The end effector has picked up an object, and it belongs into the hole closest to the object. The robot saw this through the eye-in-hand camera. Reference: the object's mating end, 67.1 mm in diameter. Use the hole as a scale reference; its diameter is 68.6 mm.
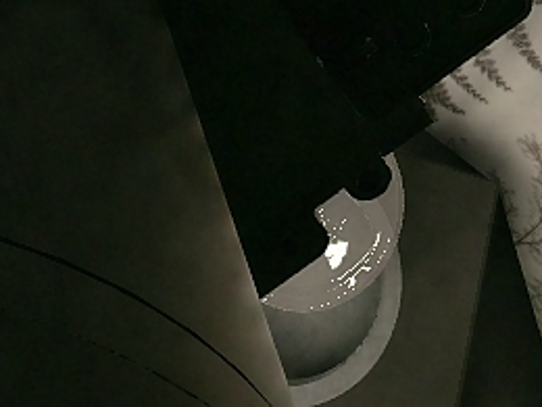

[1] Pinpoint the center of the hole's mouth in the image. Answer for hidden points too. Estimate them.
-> (277,267)
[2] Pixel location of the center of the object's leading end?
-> (303,199)
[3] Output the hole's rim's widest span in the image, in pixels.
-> 227 px
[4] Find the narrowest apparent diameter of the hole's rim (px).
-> 203 px
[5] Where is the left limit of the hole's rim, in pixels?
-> (178,267)
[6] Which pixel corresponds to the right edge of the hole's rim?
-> (381,266)
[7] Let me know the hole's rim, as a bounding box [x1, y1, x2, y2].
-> [178, 160, 382, 386]
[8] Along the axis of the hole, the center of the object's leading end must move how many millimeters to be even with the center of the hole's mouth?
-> Hard to tell when looking along the axis: about 0 to 21 mm. A side view would help.
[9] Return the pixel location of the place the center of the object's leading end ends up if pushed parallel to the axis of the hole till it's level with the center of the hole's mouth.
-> (305,202)
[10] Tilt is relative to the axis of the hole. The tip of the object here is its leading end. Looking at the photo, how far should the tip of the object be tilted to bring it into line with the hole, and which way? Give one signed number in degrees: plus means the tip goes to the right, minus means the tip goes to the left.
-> -13.6°
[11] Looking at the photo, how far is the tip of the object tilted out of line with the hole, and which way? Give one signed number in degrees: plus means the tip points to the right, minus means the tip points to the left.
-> 13.6°
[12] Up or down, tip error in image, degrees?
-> Down 9.3°
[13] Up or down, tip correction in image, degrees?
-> Up 9.3°
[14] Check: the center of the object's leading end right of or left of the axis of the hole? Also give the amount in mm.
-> Right, 10.6 mm
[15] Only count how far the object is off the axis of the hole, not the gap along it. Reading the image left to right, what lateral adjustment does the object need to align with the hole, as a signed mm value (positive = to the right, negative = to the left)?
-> -10.6 mm
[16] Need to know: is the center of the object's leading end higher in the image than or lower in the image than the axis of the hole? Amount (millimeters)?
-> Higher, 20.2 mm
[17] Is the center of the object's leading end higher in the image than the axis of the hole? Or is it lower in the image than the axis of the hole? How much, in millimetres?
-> Higher, 20.2 mm
